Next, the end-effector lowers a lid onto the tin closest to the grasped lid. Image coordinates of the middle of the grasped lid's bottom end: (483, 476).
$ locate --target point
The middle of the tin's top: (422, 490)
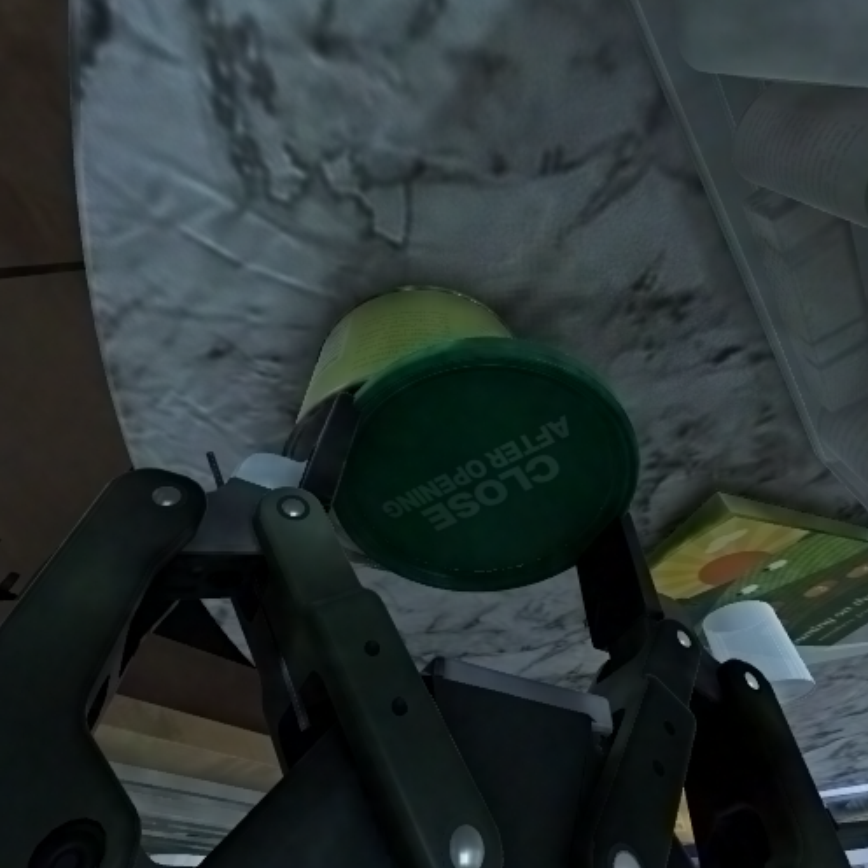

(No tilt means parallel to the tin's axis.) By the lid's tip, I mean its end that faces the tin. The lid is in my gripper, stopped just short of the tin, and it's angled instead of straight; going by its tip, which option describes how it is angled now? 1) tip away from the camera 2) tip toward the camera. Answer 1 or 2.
1
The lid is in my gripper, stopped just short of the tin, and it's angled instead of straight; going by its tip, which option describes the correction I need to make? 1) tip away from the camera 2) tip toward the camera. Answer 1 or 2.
2
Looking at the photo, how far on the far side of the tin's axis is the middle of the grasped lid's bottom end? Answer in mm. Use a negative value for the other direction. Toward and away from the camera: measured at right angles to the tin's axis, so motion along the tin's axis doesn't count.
-10
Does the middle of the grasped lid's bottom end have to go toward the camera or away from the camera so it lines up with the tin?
Away
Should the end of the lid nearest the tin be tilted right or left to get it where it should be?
left
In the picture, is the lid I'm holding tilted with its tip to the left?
No
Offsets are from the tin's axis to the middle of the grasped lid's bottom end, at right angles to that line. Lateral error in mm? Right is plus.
19 mm
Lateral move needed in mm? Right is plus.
-19 mm
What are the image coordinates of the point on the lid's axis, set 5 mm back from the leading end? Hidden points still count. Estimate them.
(484, 488)
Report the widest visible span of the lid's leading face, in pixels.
305 px
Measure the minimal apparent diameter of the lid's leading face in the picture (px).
239 px
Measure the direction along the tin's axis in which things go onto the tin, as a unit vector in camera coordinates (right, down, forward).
[-0.09, -0.61, 0.79]
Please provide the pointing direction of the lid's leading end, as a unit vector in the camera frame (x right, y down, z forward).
[-0.04, -0.57, 0.82]
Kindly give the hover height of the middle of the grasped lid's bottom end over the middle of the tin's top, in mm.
6 mm
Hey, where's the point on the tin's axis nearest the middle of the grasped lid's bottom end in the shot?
(422, 505)
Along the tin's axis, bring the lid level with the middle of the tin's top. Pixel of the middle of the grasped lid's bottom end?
(481, 462)
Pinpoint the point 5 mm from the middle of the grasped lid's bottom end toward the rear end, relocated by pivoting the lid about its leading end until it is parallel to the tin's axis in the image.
(484, 488)
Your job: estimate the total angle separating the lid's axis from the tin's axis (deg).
4°
